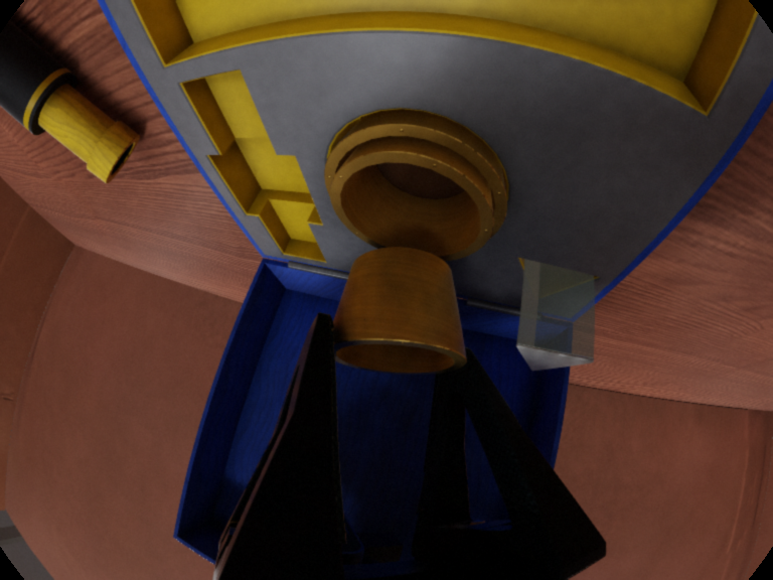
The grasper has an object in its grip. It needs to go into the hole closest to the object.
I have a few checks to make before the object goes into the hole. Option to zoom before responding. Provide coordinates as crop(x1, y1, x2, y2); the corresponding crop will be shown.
crop(250, 120, 560, 430)
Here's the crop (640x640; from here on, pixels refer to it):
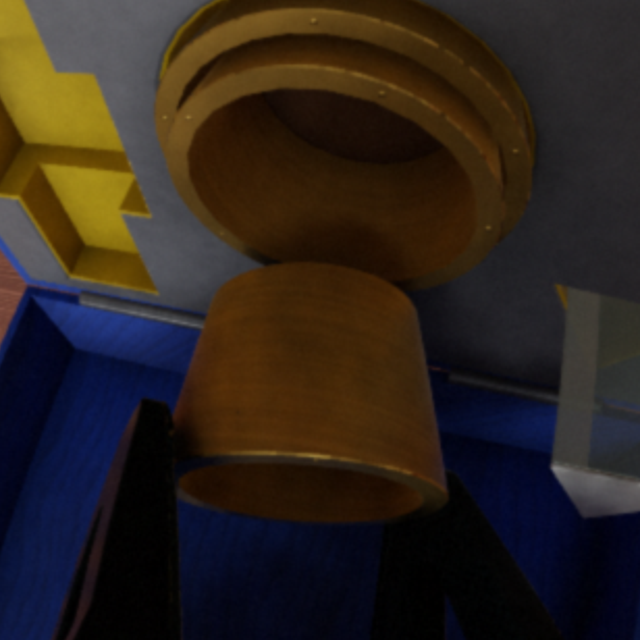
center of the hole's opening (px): (329, 200)
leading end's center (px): (313, 318)
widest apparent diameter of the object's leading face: 208 px
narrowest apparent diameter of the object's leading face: 102 px
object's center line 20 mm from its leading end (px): (305, 433)
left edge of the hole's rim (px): (187, 162)
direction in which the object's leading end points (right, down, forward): [0.09, -0.90, 0.43]
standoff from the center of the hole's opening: 9.2 mm
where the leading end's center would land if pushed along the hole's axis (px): (327, 271)
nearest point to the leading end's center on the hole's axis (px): (313, 251)
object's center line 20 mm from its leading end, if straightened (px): (282, 430)
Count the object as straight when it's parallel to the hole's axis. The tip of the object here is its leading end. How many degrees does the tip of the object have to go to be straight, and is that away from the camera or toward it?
3°, toward the camera
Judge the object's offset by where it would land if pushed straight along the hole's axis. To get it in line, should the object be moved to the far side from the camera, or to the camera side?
To the camera side, 19.8 mm.
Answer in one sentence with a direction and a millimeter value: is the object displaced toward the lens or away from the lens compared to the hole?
It is displaced 19.8 mm away from the lens.
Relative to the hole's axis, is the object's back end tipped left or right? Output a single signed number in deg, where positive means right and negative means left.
10
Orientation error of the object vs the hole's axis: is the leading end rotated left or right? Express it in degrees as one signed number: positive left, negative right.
10
